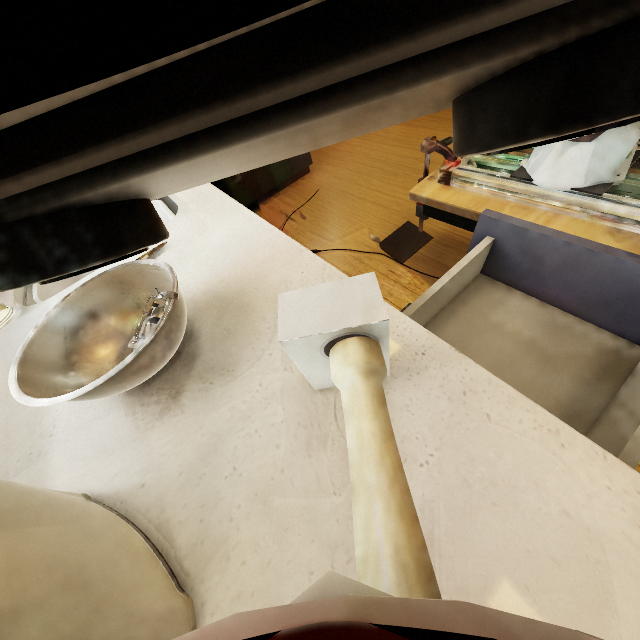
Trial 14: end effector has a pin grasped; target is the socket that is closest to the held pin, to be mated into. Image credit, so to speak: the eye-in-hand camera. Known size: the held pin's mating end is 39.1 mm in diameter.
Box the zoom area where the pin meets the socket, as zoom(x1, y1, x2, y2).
zoom(170, 240, 540, 610)
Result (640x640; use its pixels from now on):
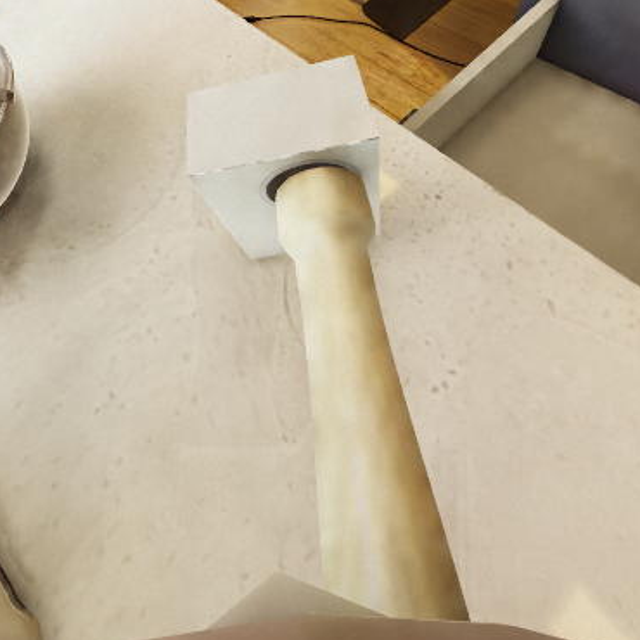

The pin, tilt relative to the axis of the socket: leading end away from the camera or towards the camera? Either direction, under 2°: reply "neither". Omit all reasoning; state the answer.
away

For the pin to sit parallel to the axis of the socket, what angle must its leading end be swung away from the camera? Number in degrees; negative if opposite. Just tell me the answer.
-5

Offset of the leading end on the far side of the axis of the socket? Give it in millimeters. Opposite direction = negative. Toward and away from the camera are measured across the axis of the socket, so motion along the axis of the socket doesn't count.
-2.1

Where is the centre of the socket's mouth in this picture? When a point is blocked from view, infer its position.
(310, 187)

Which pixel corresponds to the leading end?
(319, 190)

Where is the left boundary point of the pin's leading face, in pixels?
(276, 197)

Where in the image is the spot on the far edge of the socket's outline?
(314, 206)

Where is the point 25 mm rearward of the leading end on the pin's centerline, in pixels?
(329, 243)

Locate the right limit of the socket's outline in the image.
(355, 179)

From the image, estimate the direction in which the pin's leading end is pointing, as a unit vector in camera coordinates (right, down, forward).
[-0.06, -0.76, 0.65]

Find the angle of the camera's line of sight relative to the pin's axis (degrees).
58

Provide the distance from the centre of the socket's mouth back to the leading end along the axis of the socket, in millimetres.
3.7

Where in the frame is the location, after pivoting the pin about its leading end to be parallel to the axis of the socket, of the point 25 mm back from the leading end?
(330, 245)
